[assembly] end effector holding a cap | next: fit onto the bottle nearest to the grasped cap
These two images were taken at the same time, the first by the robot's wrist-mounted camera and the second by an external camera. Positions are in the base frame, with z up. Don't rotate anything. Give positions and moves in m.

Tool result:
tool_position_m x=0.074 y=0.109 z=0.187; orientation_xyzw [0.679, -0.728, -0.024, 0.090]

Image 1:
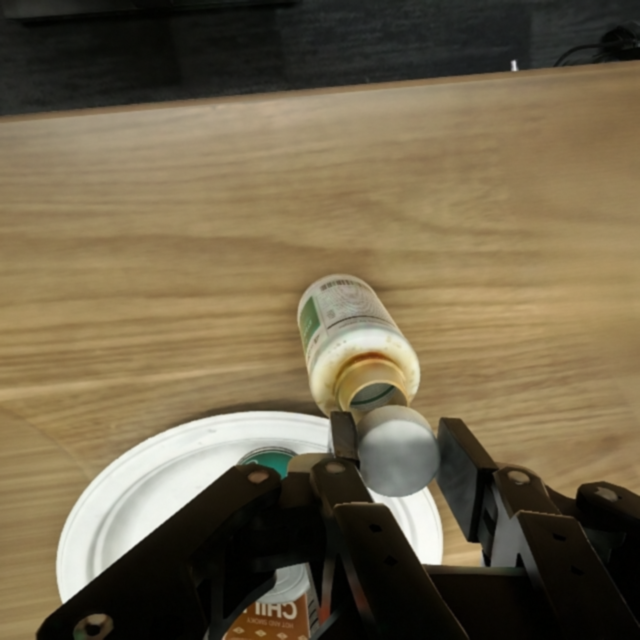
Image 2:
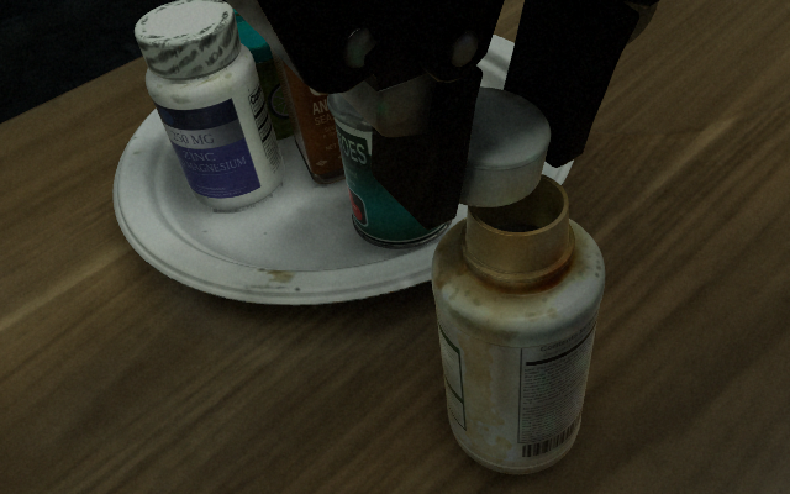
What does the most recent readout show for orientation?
[0.679, -0.728, -0.024, 0.090]

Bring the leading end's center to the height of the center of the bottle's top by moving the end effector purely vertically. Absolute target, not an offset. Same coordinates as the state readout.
x=0.074 y=0.109 z=0.179
